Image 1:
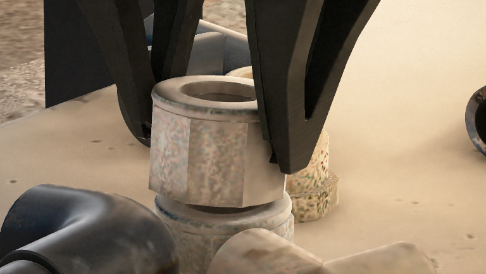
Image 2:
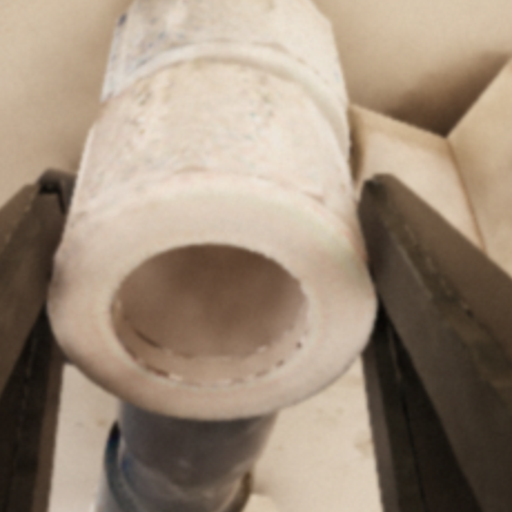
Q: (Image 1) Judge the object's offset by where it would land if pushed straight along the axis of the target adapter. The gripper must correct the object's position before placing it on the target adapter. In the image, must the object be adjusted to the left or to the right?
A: To the right

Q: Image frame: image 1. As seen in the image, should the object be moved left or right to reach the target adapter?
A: Right

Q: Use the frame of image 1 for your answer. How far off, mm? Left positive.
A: 1.7 mm

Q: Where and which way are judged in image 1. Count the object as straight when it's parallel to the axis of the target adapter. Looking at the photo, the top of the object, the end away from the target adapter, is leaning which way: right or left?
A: right

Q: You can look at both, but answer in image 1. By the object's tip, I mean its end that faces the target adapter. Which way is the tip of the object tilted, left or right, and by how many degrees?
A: Left, 3 degrees

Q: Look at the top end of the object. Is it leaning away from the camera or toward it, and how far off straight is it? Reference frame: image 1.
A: Away from the camera, 5 degrees
